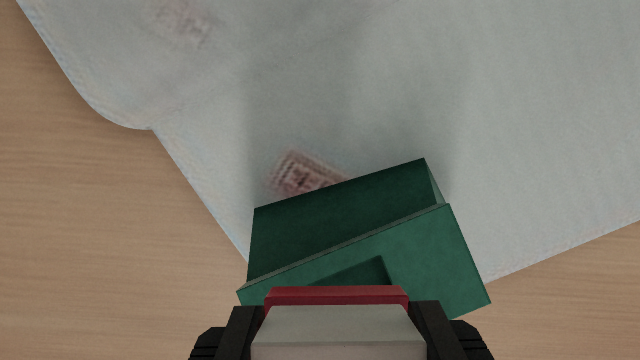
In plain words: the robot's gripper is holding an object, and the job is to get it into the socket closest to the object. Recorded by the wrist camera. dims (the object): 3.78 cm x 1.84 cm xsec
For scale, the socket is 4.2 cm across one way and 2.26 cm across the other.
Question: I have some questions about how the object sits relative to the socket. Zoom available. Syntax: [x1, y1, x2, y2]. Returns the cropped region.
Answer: [200, 110, 450, 360]
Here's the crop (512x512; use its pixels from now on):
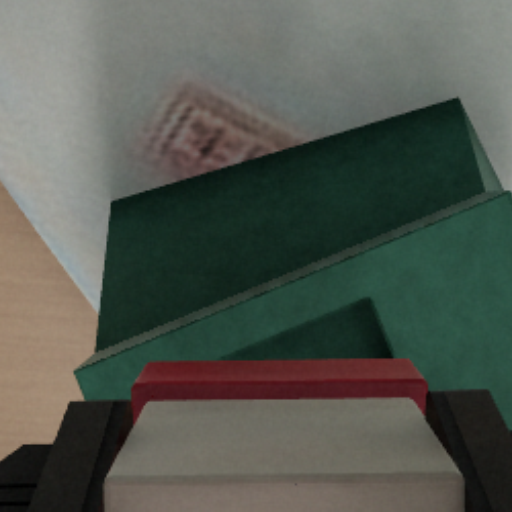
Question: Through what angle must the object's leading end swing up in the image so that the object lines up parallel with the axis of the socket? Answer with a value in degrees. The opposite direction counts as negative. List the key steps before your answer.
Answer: Leading end at (279, 424)
30 mm back along its center line: (281, 470)
If it were straight, that would be at (279, 465)
The difference has a component of 4.9 px down in the image
At about 8.42 px/mm, that's 4.9 / 8.42 = 0.6 mm
Its tail end leans asin(0.6 / 30) = 1° that way, so its leading end points up in the image
=> -1
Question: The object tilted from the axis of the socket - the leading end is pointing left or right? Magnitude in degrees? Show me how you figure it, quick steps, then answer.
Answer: Leading end at (279, 424)
30 mm back along its center line: (281, 470)
If it were straight, that would be at (279, 465)
The difference has a component of 1.3 px right
At about 8.35 px/mm, that's 1.3 / 8.35 = 0.2 mm
Its tail end leans asin(0.2 / 30) = 0° that way
=> 0°
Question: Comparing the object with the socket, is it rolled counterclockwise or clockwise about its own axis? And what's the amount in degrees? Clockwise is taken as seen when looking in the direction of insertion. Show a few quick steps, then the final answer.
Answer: Across its leading end, its midline runs from (146, 425) to (412, 422)
Matched to the socket, that would run from (156, 474) to (402, 373)
So it's rolled about 22° clockwise
=> 22° clockwise
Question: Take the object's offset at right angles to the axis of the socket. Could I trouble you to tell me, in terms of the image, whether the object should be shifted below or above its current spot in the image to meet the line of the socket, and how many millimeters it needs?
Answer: Below, 2.3 mm
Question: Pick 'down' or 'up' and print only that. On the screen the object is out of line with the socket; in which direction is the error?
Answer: up
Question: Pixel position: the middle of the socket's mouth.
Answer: (279, 407)
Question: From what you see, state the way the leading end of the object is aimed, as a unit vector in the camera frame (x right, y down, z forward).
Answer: [0.02, 0.02, 1.00]
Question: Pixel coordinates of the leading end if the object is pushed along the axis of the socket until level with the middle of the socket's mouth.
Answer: (278, 393)
